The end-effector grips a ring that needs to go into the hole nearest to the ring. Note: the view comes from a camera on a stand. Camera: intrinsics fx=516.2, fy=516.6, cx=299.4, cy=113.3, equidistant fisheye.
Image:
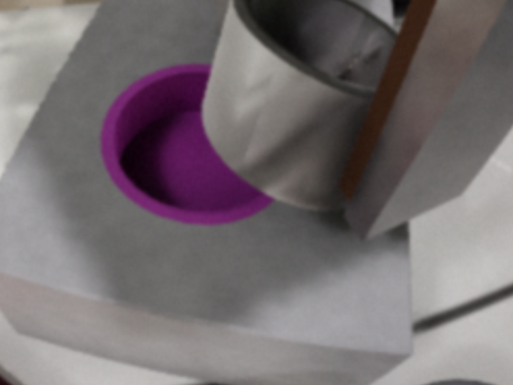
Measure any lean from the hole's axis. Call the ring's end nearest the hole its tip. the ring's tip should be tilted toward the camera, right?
no
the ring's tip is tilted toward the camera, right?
yes
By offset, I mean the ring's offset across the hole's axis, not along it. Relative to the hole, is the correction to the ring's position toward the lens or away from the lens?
Away from the lens
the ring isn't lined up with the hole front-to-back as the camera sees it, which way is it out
forward, toward the camera
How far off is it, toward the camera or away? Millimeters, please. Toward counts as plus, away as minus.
+7.7 mm
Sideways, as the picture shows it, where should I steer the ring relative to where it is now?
Further left
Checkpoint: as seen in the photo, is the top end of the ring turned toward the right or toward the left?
right
